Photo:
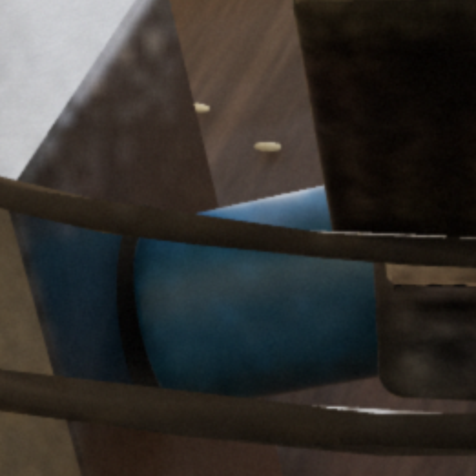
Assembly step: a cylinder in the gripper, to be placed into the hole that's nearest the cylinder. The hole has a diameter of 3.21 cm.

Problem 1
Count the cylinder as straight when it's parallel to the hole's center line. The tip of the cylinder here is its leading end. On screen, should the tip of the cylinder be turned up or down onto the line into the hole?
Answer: up

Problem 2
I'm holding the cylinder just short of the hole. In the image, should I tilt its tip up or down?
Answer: Up

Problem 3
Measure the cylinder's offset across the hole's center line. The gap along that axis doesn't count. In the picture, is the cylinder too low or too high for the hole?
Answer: It's too low in the picture.
